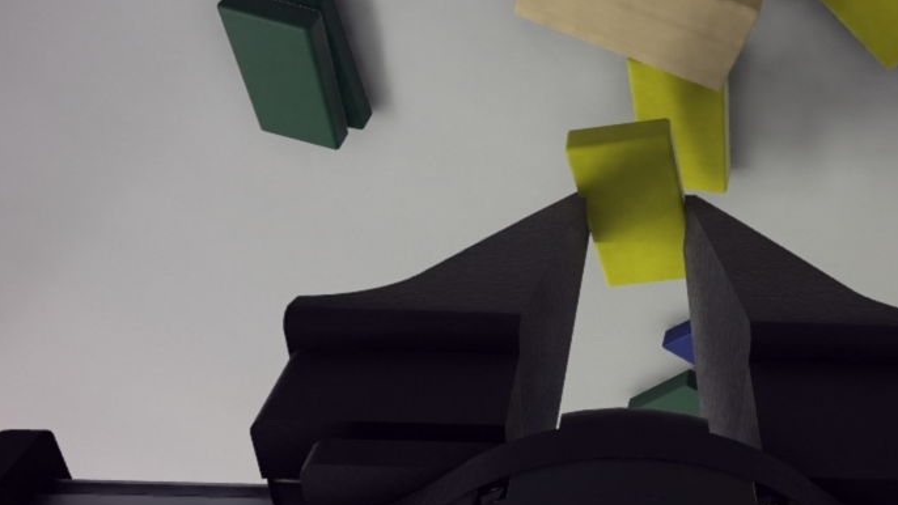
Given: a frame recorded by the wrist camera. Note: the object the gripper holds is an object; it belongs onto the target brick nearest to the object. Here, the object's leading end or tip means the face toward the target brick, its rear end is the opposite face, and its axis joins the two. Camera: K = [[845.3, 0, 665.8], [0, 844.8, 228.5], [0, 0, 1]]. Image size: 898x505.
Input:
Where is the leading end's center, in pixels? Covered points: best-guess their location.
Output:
(636, 197)

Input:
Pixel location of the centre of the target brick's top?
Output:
(678, 132)

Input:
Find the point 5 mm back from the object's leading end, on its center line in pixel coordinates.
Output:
(636, 213)

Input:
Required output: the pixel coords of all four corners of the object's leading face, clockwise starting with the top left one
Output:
(566, 128), (669, 114), (697, 256), (608, 266)

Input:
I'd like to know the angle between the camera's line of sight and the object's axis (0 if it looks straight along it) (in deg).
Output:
43 deg

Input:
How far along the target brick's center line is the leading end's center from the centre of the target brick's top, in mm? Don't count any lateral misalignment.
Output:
21 mm

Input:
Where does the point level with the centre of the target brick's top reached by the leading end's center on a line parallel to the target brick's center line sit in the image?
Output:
(657, 128)

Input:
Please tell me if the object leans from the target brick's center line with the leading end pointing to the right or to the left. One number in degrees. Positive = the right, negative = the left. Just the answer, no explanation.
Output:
-10

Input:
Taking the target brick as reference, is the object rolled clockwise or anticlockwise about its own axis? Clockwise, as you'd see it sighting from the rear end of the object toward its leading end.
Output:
Anticlockwise

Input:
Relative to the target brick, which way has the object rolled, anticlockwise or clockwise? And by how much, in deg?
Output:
Anticlockwise, 7 deg

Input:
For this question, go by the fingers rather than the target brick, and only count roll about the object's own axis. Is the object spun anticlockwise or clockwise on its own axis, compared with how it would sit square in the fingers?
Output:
Anticlockwise

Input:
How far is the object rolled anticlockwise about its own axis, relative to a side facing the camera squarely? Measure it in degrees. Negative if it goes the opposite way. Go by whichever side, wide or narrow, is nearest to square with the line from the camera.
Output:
12

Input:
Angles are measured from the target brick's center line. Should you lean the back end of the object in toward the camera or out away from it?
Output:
away

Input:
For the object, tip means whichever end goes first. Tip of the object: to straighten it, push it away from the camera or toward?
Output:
Toward
